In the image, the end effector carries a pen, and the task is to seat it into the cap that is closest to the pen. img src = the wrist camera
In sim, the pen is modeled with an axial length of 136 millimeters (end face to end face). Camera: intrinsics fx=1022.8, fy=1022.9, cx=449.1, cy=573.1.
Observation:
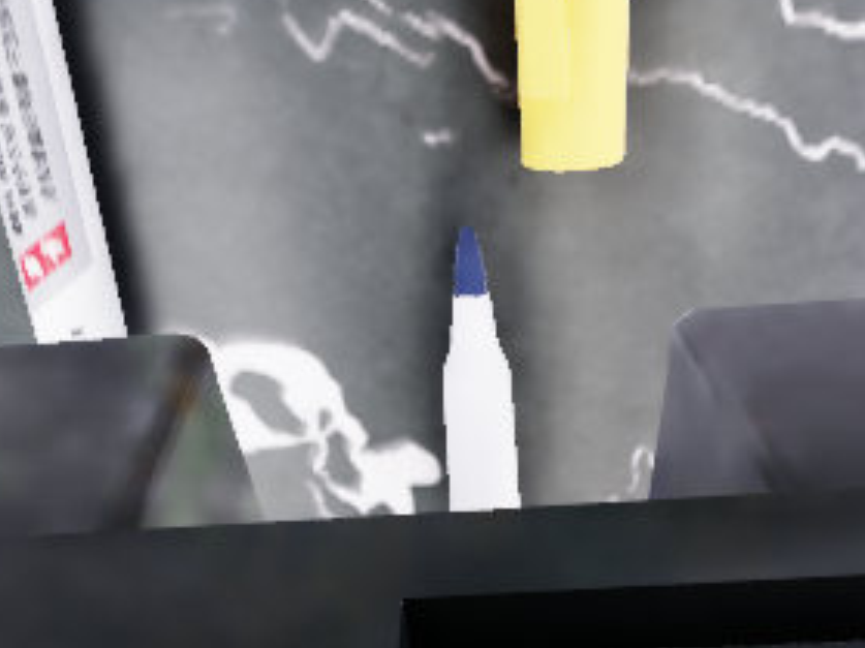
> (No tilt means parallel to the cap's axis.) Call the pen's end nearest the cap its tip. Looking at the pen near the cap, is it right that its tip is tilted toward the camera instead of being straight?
No

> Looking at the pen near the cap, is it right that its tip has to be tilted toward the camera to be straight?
Yes
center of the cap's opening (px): [572, 161]
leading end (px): [466, 225]
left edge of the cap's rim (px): [529, 164]
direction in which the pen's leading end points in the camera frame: [-0.08, -0.90, -0.43]
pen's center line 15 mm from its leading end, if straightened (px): [473, 355]
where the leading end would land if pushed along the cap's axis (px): [463, 170]
